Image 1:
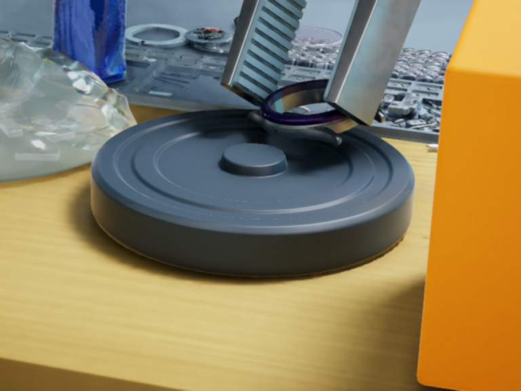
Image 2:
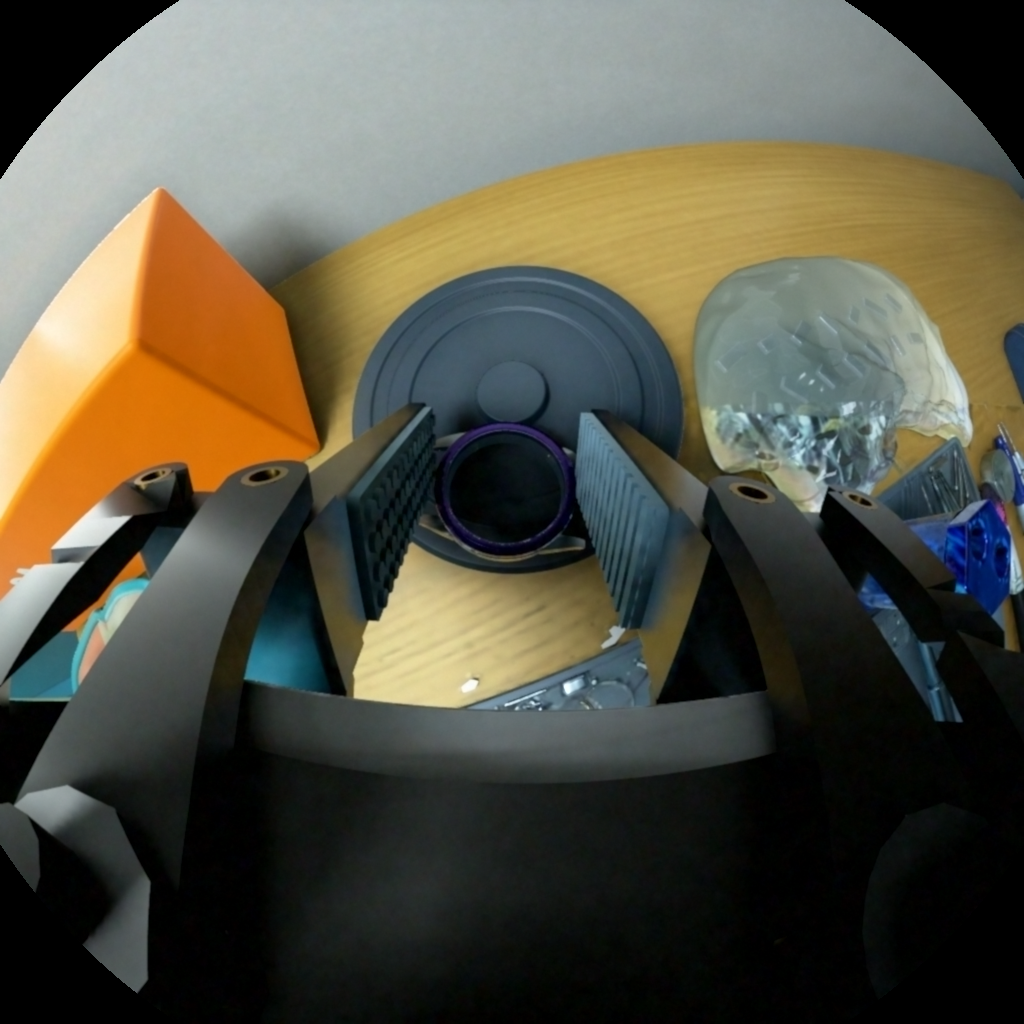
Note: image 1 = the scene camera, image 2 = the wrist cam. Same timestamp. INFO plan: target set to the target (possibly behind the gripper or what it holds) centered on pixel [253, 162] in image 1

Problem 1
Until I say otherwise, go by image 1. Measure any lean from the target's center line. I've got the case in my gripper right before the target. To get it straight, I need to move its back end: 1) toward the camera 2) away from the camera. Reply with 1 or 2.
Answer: 2
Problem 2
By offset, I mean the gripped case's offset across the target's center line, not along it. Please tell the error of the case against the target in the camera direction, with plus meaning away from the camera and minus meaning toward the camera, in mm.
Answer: +26.7 mm
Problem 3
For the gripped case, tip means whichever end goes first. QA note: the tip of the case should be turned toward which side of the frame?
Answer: Left
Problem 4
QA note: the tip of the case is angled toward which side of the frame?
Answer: Right
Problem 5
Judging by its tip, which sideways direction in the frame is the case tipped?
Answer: Right
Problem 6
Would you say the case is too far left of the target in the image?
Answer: No
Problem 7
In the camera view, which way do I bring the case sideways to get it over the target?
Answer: To the left
